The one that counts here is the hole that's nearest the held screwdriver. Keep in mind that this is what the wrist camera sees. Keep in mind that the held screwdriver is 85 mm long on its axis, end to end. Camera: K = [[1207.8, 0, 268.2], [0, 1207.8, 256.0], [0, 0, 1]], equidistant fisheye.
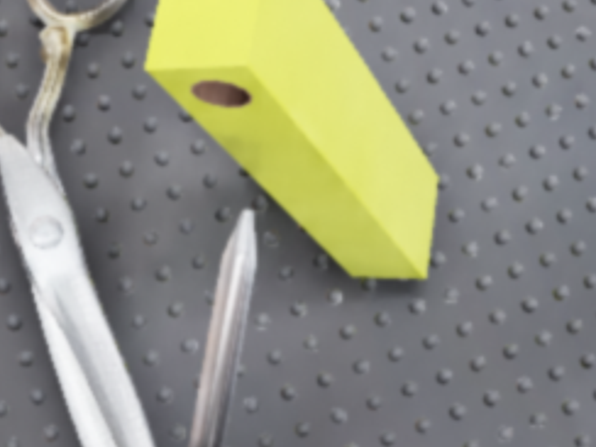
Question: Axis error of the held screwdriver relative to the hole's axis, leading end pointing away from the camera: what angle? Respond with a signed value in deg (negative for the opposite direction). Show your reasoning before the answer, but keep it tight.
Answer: If it were straight, the held screwdriver would be seen about 71° from end-on
It's seen about 78° from end-on
Its rear end leans 78 - 71 = 7° farther from the camera, so its leading end points closer to the camera
Answer: -7
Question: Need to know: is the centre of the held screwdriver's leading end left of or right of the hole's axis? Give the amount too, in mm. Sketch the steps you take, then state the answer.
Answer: Leading end at (248, 210), hole at (221, 94)
Gap along the axis ≈ 16.8 mm
Pushed straight in, it lands at (266, 102)
Its miss has a component of 45.6 px right
Scale that way ≈ 6.86 px/mm
Offset = 45.6 / 6.86 = 6.6 mm
Answer: Right, 6.6 mm
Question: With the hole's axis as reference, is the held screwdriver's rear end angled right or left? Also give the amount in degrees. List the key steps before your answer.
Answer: Leading end at (248, 210)
30 mm back along its center line: (211, 420)
If it were straight, that would be at (213, 418)
The difference has a component of 1.2 px left
At about 7.33 px/mm, that's 1.2 / 7.33 = 0.2 mm
Its rear end leans asin(0.2 / 30) = 0° that way
Answer: 0 deg
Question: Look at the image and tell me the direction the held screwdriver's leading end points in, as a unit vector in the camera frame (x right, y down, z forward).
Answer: [0.17, -0.97, 0.17]
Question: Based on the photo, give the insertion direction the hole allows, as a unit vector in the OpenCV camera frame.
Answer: [0.15, -0.95, 0.28]
